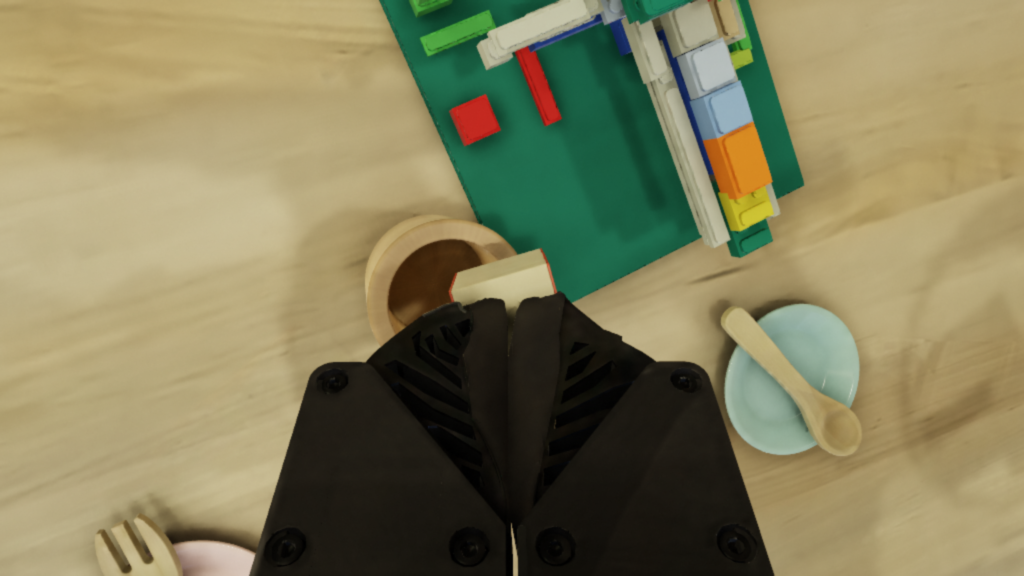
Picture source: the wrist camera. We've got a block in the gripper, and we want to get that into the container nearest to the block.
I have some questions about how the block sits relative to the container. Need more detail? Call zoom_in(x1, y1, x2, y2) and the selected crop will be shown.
zoom_in(340, 120, 690, 470)
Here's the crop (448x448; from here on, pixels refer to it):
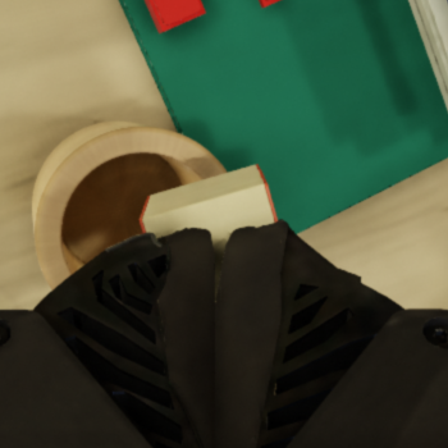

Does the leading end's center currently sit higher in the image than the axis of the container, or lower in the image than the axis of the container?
Higher

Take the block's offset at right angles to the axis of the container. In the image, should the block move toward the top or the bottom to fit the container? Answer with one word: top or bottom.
bottom

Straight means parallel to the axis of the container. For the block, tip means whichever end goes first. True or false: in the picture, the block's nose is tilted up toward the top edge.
True

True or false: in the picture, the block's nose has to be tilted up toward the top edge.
False

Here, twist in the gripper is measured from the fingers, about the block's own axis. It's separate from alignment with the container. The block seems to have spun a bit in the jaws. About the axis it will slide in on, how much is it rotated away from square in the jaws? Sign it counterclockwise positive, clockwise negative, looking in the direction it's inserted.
16.3°

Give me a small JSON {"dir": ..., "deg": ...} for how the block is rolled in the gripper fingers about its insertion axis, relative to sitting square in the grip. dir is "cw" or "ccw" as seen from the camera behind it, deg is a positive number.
{"dir": "ccw", "deg": 16.3}

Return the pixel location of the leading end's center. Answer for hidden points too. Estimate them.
(218, 231)

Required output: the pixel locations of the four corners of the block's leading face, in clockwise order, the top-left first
(147, 195), (258, 163), (287, 265), (179, 296)

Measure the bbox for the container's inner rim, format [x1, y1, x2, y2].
[62, 152, 221, 310]

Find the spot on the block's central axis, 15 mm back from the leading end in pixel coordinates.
(219, 245)

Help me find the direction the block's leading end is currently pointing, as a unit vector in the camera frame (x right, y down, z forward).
[-0.02, -0.21, 0.98]

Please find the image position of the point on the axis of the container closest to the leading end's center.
(150, 241)

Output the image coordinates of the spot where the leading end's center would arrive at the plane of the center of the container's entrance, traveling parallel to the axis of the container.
(207, 223)

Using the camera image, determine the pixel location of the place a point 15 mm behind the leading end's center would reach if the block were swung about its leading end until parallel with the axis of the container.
(232, 241)
